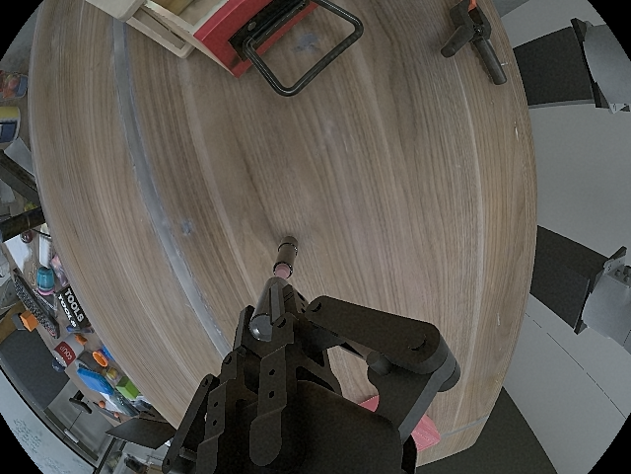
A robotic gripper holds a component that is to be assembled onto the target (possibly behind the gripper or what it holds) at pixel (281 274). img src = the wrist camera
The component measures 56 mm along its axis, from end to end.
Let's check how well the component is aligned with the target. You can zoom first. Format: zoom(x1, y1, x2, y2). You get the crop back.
zoom(220, 230, 320, 330)
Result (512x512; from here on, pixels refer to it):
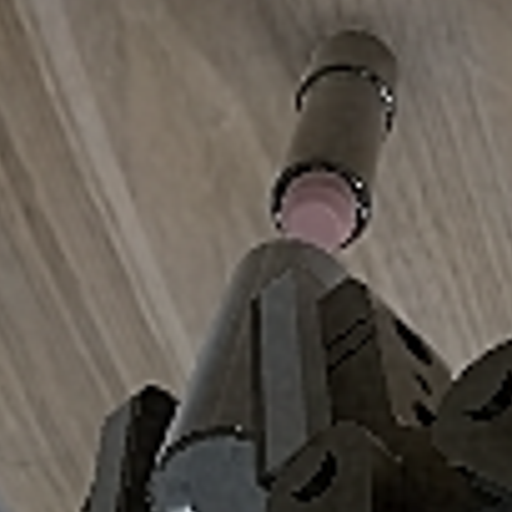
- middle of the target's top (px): [314, 226]
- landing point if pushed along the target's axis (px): [302, 257]
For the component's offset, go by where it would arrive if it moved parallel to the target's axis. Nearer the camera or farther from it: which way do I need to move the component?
Nearer the camera.
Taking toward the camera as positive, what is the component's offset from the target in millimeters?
-5.7 mm
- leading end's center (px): [291, 299]
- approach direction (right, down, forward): [-0.01, -0.31, 0.95]
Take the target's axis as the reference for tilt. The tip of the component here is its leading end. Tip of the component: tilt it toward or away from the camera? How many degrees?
Toward, 7°
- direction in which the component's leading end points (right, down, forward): [-0.04, -0.19, 0.98]
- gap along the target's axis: 13.1 mm
